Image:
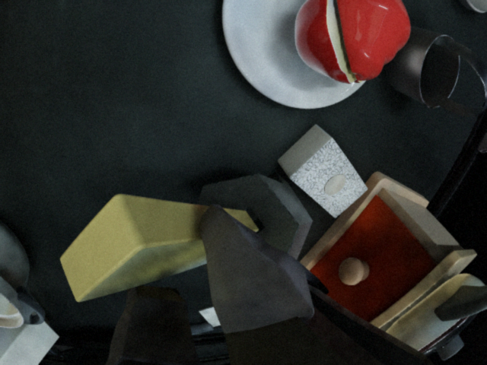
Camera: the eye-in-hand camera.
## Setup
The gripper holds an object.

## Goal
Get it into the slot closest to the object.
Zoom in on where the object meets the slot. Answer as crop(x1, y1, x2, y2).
crop(40, 85, 320, 365)
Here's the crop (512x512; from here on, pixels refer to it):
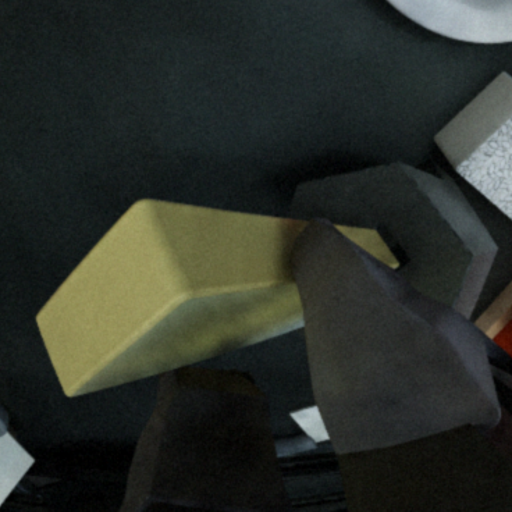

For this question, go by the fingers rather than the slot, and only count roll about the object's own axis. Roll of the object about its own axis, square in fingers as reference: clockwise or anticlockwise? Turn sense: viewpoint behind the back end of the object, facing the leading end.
Clockwise

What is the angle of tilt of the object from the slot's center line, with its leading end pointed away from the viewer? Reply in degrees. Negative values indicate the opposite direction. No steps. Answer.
6

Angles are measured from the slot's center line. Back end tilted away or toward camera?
toward

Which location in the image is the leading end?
(348, 275)

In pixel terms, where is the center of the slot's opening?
(358, 272)

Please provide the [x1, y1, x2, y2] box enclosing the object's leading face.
[300, 228, 401, 320]

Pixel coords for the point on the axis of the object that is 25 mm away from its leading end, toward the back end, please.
(305, 283)

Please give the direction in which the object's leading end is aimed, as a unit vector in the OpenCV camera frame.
[0.30, 0.14, 0.94]

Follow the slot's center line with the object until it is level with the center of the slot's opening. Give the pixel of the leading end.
(358, 273)

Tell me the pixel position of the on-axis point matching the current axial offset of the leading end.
(348, 274)
